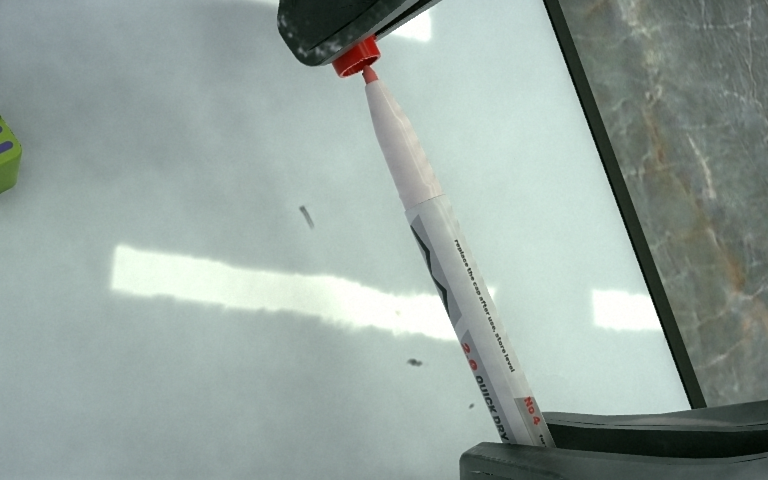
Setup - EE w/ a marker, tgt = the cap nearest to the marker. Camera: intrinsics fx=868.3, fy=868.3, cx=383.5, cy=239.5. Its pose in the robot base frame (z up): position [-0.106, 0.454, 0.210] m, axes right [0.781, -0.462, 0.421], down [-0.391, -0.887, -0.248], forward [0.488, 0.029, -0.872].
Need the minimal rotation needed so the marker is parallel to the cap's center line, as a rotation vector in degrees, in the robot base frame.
[0, 0, 5]

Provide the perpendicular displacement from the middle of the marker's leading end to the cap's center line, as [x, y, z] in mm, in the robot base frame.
[0.2, 0.0, -2.2]

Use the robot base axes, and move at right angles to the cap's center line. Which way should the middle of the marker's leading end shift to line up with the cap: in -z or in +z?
-z

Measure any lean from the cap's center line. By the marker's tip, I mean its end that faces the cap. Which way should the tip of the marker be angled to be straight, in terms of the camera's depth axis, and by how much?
Toward the camera, 3°

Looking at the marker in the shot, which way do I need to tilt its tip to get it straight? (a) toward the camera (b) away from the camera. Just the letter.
a

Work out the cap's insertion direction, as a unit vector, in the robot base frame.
[0.00, 1.00, 0.02]

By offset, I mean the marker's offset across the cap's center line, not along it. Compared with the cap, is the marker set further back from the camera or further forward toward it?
Further forward

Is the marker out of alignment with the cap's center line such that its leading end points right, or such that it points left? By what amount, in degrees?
Right, 4°

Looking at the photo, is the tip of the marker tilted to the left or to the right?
To the right.

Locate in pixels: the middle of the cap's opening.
(360, 66)

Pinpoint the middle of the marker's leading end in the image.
(365, 66)

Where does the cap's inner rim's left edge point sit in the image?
(342, 75)

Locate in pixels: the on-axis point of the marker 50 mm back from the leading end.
(456, 276)

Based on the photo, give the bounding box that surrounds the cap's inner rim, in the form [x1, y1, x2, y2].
[342, 56, 377, 76]

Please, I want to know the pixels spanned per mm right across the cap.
4.5

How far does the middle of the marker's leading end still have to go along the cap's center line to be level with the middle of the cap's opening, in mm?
1 mm

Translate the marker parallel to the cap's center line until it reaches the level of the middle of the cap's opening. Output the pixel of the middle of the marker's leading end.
(363, 62)

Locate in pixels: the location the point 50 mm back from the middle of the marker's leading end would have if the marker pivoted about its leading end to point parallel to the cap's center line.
(470, 270)
